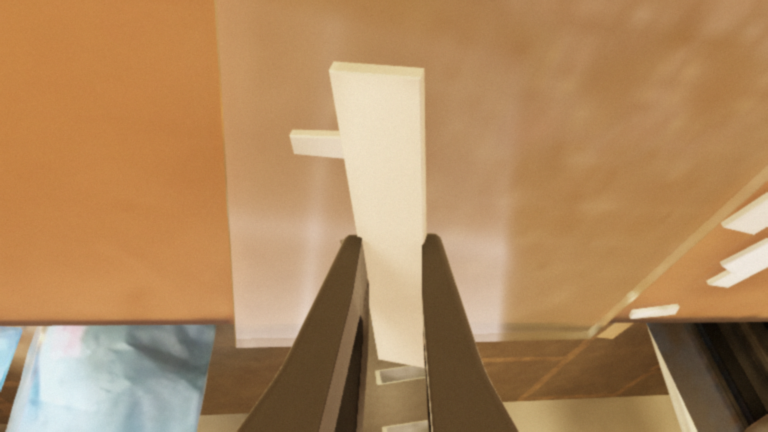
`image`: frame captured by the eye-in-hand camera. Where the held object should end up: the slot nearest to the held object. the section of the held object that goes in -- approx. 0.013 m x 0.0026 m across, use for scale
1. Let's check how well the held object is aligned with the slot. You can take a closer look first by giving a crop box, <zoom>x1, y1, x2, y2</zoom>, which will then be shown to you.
<zoom>310, 250, 480, 420</zoom>
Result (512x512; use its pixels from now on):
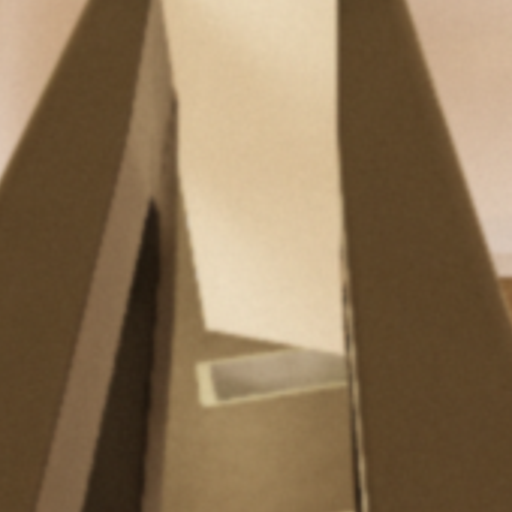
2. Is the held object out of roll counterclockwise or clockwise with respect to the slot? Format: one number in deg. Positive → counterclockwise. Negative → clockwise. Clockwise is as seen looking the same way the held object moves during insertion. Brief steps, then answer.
Across its leading end, its midline runs from (208, 316) to (353, 344)
Matched to the slot, that would run from (206, 341) to (353, 319)
So it's rolled about 21° clockwise
Final answer: -21
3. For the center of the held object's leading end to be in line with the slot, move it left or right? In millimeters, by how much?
0.4 mm right
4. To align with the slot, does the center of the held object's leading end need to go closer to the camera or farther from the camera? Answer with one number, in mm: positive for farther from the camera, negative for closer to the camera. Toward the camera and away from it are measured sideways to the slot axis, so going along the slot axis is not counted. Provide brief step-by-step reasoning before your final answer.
Leading end at (280, 330), slot at (289, 371)
Gap along the axis ≈ 2.5 mm
Pushed straight in, it lands at (281, 341)
Its miss has a component of 30.7 px farther from the camera
Scale that way ≈ 11.1 px/mm
Offset = 30.7 / 11.1 = 2.8 mm
Final answer: -2.8
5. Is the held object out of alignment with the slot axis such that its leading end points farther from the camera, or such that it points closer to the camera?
Closer
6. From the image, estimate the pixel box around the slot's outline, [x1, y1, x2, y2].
[208, 341, 370, 402]
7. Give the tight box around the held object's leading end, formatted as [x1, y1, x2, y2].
[204, 303, 356, 358]
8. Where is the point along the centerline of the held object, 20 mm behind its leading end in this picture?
(266, 208)
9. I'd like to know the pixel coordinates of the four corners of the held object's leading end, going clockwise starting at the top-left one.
(212, 303), (356, 330), (350, 358), (204, 330)
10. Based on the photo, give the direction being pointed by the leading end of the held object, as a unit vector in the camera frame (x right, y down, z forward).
[0.08, 0.68, 0.73]
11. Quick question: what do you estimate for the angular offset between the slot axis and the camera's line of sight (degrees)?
21
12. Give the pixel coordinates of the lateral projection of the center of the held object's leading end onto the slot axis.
(287, 360)
